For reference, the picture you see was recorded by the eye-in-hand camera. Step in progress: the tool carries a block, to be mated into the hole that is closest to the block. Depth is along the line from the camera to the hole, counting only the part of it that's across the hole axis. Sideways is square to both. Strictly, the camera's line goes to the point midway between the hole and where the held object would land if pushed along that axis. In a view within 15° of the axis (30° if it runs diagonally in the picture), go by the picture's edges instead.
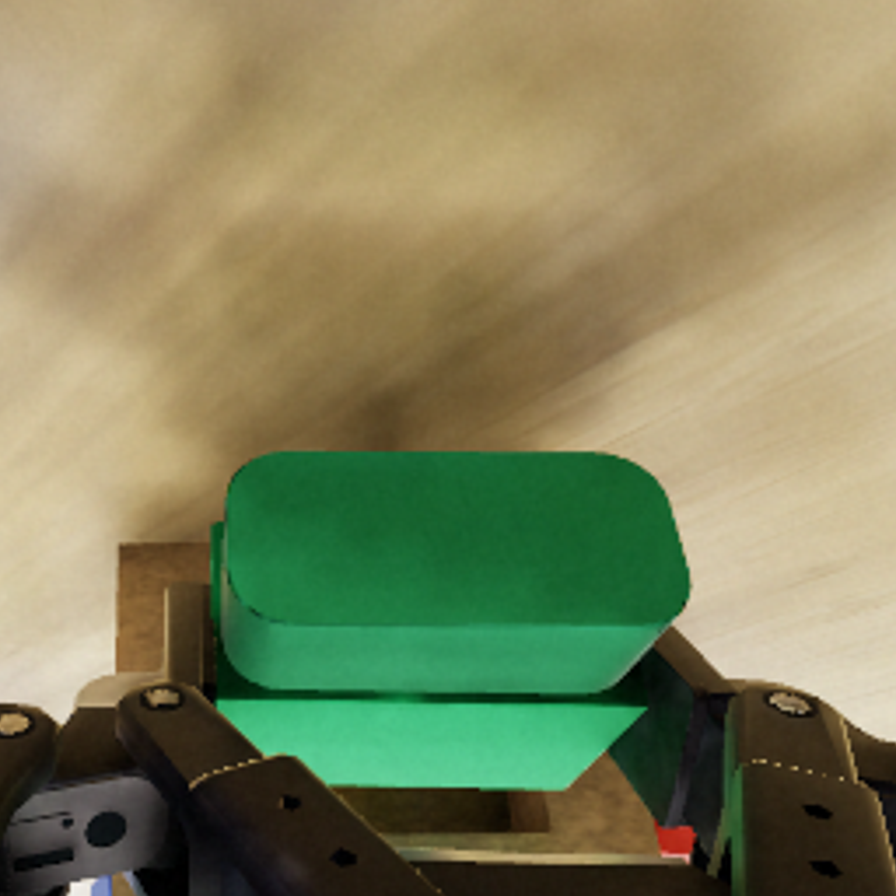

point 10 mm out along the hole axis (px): (376, 735)
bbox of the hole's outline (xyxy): [202, 668, 552, 837]
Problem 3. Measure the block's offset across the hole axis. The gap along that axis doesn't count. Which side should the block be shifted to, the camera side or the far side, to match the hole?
The camera side, 4 mm.
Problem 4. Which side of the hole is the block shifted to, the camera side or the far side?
The far side, 4 mm.
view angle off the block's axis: 25°
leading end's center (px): (378, 704)
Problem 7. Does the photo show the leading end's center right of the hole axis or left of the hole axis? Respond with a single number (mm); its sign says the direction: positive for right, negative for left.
-2
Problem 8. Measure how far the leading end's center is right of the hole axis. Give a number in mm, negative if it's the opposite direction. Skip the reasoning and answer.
-2
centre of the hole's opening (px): (368, 750)
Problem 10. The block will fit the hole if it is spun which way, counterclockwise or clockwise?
counterclockwise
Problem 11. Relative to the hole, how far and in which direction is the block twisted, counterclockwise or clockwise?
It's twisted 2° clockwise.
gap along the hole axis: 15 mm
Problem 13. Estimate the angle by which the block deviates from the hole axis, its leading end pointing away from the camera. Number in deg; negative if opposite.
-4
